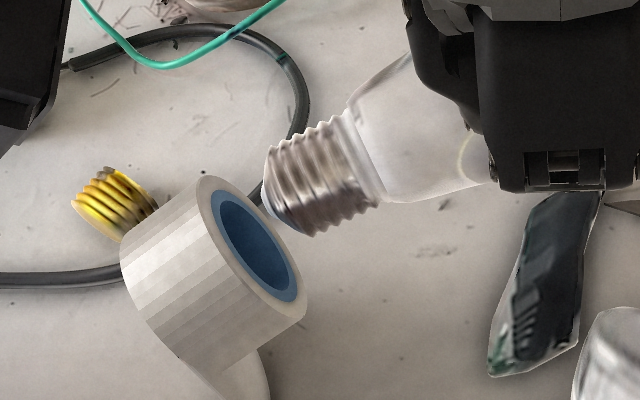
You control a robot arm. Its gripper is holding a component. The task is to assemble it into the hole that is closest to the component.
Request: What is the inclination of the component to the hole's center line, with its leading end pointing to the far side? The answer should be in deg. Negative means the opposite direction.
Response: -6.4

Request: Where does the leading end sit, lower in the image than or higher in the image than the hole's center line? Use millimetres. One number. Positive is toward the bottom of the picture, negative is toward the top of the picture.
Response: -7

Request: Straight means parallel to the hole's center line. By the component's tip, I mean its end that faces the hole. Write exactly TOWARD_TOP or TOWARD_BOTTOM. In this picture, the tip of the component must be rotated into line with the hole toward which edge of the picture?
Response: TOWARD_BOTTOM

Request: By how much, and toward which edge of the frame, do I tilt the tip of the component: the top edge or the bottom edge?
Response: 10.1° toward the bottom edge

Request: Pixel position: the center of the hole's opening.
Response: (255, 244)

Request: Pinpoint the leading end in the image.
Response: (266, 204)

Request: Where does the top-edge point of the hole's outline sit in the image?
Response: (223, 200)

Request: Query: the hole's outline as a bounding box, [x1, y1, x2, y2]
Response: [220, 200, 289, 290]

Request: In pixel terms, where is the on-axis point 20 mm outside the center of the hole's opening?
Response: (312, 204)

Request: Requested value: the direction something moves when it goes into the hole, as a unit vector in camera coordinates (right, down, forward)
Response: [-0.79, 0.56, 0.23]

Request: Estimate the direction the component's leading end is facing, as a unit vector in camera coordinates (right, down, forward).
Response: [-0.90, 0.42, 0.11]

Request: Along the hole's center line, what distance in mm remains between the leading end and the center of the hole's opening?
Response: 10 mm

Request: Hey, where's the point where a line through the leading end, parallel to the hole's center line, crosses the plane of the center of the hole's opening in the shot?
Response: (238, 224)
